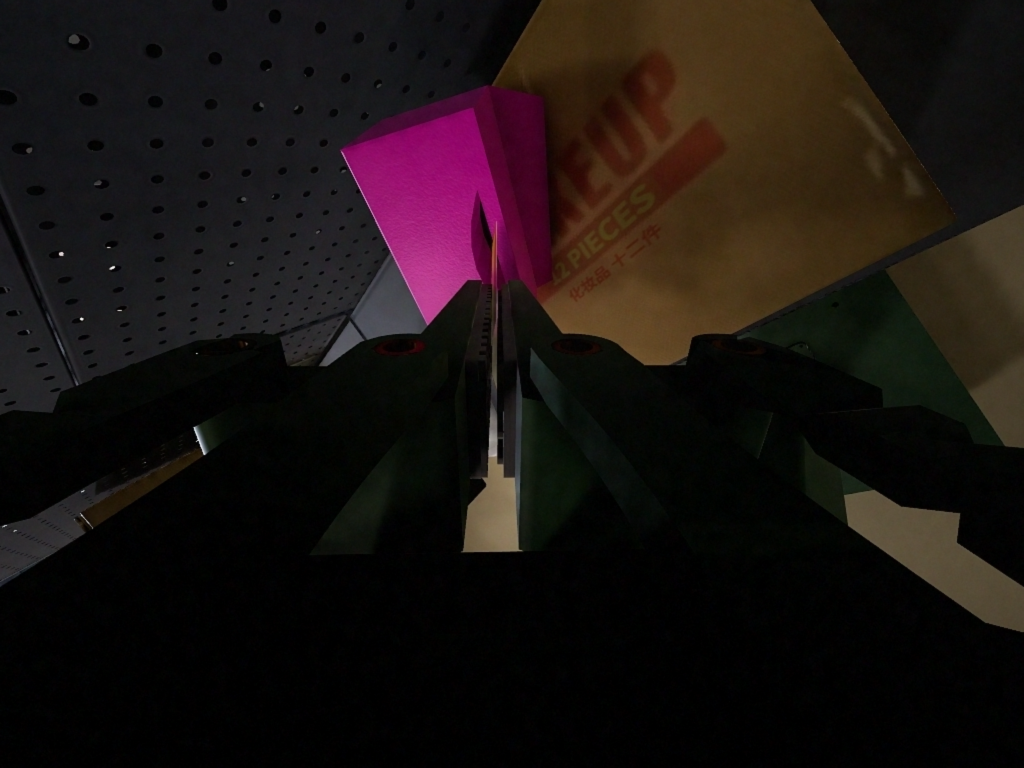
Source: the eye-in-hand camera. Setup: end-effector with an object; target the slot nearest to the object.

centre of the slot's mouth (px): [487, 265]
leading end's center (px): [506, 284]
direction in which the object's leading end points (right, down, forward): [-0.02, -0.76, 0.65]
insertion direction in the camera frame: [0.04, -0.70, 0.72]
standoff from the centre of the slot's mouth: 0.005 m
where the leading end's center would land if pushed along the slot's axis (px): [506, 278]
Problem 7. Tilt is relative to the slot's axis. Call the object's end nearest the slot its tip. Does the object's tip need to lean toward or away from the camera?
It needs to lean away from the camera.
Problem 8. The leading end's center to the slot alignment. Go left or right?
left
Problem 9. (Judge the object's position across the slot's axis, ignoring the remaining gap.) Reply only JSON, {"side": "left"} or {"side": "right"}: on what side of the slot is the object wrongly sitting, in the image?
{"side": "right"}
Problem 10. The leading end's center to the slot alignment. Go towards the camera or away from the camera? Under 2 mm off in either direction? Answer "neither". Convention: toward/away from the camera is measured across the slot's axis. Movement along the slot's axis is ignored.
towards
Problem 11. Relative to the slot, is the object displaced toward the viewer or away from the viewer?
Away from the viewer
